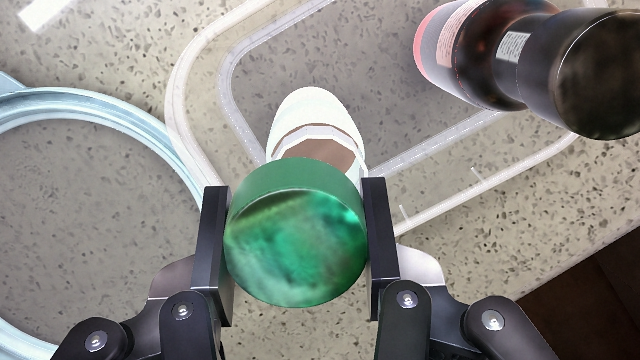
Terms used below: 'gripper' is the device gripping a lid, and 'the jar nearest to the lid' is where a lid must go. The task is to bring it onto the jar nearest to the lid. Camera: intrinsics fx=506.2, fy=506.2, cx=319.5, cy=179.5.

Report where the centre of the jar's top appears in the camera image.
(318, 182)
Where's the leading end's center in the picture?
(297, 218)
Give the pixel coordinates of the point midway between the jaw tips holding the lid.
(297, 197)
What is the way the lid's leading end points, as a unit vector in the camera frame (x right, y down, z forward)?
[-0.02, -0.48, 0.88]
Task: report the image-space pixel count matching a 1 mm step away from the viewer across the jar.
2.6
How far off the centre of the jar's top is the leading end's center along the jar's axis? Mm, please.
28.9 mm
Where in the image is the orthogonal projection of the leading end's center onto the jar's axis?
(321, 212)
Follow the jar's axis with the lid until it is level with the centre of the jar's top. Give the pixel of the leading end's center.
(297, 187)
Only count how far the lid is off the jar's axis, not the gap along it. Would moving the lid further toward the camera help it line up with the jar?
Yes
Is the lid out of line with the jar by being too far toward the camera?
No
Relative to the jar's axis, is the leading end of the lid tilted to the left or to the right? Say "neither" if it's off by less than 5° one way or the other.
neither
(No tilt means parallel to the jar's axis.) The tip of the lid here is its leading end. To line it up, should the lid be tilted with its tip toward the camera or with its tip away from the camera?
Tilt it 11° with its tip away from the camera.
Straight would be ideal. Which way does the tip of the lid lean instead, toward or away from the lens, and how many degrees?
Toward the lens, 11°
